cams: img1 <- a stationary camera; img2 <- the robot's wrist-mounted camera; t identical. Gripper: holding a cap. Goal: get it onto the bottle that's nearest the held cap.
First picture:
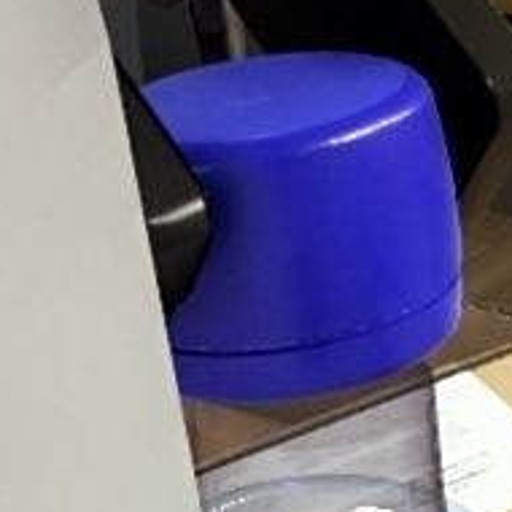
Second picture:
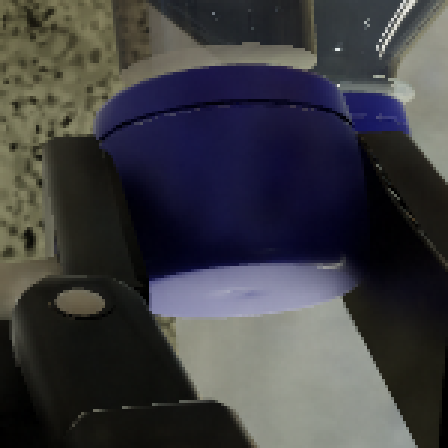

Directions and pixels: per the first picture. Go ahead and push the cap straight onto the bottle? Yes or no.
No. Tilt the cap's back end 5° to the right and 6° nearer to the camera, pivoting on its leading end. Then slide it straight on.
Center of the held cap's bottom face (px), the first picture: (295, 339)
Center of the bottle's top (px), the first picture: (305, 386)
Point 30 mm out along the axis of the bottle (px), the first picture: (282, 59)
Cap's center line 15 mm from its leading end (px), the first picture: (268, 173)
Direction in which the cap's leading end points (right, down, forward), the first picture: [0.12, 0.90, 0.43]
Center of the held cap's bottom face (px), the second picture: (216, 108)
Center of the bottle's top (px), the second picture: (217, 70)
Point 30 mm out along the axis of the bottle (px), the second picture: (243, 328)
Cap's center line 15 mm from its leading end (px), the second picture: (231, 233)
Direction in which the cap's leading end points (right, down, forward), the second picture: [-0.02, -0.91, 0.41]
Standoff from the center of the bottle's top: 5 mm
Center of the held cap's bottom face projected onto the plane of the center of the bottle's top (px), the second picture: (212, 70)
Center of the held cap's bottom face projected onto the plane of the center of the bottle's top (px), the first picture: (298, 388)
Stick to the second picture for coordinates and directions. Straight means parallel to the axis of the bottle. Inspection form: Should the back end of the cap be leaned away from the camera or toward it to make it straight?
The back end should be leaned 7° away from the camera.
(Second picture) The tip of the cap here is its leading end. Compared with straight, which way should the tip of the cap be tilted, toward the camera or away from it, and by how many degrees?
Toward the camera, 7°
